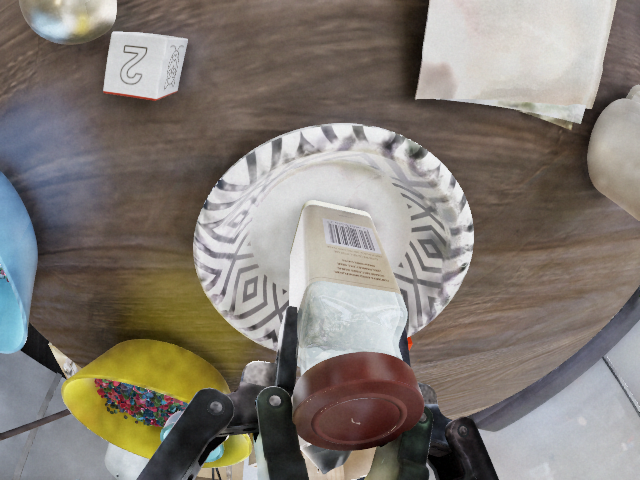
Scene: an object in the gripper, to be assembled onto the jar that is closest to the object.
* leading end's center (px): [355, 393]
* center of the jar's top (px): [353, 379]
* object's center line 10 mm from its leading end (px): [358, 416]
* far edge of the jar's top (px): [357, 403]
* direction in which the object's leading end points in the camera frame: [-0.04, -0.43, 0.90]
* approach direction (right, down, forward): [-0.06, -0.54, 0.84]
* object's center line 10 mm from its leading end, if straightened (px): [359, 418]
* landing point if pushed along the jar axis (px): [353, 379]
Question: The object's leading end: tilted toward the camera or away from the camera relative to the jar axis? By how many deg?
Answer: away, 7.1°
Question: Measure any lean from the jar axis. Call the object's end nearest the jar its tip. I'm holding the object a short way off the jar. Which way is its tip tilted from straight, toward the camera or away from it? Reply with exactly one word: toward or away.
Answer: away
